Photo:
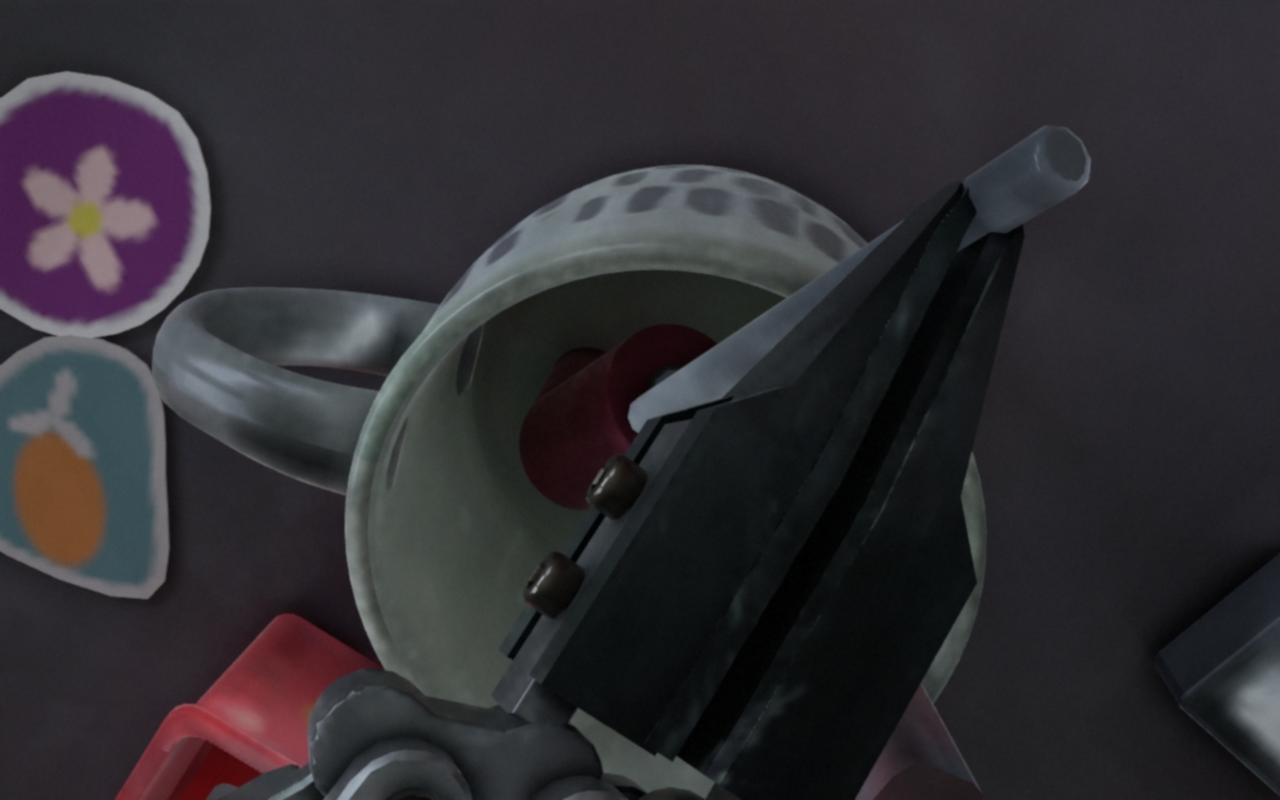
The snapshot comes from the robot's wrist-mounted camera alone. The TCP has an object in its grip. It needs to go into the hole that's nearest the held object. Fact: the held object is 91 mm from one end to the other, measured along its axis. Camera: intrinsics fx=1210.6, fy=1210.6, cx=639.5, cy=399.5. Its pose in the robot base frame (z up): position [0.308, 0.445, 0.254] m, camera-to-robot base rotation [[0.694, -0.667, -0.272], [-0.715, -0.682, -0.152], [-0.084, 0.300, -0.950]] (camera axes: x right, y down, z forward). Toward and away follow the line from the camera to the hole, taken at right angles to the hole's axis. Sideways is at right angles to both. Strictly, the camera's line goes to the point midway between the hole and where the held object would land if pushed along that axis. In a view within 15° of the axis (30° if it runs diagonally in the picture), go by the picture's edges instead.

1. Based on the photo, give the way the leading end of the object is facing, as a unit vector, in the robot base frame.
[-0.69, -0.03, -0.72]
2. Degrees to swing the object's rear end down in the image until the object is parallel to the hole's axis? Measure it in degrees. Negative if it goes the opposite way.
2.3
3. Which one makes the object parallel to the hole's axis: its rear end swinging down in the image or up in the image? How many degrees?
down, 2.3°
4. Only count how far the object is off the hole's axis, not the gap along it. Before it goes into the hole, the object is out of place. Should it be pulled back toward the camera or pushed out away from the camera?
Pushed out
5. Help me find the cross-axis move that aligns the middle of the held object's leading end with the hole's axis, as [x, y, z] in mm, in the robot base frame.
[5.4, -2.1, -4.8]
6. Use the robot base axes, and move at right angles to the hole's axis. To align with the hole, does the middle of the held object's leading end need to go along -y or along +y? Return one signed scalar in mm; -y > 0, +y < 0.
2.1
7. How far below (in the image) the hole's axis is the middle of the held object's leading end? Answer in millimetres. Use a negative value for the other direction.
0.7
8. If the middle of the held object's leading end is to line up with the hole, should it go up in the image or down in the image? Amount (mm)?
up, 0.7 mm
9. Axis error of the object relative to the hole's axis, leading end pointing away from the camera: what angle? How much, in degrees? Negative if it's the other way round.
-1.4
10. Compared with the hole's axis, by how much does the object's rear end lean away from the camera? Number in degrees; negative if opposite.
1.4
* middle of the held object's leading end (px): (645, 417)
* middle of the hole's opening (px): (678, 395)
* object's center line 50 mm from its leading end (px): (818, 310)
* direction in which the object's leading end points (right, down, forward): [-0.40, 0.26, 0.88]
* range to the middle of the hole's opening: 19.0 cm
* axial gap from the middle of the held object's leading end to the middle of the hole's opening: 1.2 mm
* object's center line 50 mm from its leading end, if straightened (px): (819, 328)
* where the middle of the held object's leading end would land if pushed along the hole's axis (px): (642, 419)
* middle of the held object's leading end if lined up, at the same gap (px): (681, 394)
